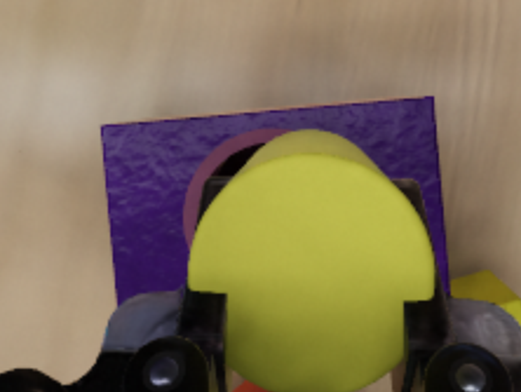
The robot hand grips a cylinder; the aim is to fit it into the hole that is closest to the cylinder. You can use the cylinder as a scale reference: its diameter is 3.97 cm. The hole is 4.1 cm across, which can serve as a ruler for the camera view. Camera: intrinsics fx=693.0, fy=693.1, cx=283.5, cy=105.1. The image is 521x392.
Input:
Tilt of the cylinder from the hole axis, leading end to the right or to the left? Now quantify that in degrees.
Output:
1° right
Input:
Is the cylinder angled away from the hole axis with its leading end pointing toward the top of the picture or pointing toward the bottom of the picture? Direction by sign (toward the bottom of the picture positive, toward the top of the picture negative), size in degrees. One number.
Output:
0
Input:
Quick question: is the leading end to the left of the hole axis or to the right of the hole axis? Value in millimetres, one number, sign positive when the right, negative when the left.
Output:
9.9
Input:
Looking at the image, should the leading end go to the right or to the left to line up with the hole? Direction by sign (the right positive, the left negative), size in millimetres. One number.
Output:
-9.9
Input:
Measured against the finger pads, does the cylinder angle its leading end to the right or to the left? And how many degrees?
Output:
1° right
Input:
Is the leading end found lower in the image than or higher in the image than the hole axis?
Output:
Higher
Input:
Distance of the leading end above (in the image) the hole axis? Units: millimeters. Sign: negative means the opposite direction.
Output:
4.2
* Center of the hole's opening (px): (273, 218)
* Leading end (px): (310, 203)
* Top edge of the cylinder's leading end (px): (310, 129)
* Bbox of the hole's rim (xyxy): [197, 143, 348, 293]
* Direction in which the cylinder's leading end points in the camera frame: [0.03, -0.01, 1.00]
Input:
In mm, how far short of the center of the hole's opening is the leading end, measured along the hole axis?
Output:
Hard to tell when looking along the axis: about 0 to 15 mm. A side view would help.
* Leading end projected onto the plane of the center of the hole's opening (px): (309, 203)
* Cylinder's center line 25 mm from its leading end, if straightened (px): (311, 220)
